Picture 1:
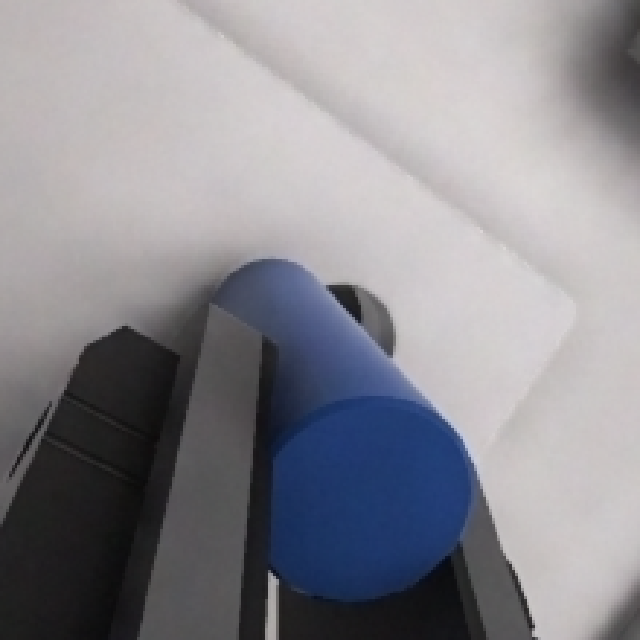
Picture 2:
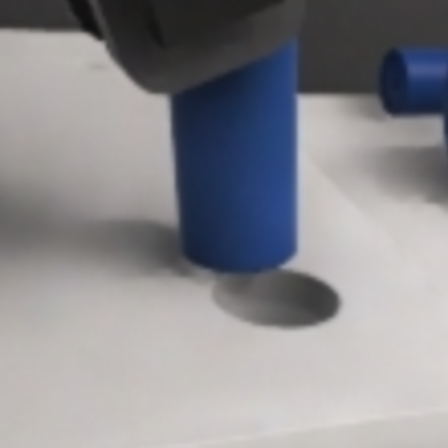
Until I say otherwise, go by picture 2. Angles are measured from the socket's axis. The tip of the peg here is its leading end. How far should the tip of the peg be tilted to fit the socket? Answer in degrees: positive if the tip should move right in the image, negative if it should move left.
-6°
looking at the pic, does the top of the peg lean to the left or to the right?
left
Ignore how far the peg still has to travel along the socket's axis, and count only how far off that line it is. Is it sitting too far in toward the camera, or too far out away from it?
Too far out away from it
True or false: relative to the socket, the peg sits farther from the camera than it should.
True
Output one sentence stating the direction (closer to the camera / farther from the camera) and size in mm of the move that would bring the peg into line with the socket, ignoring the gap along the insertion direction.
Move it 9.6 mm closer to the camera.
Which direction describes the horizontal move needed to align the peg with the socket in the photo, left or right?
Right
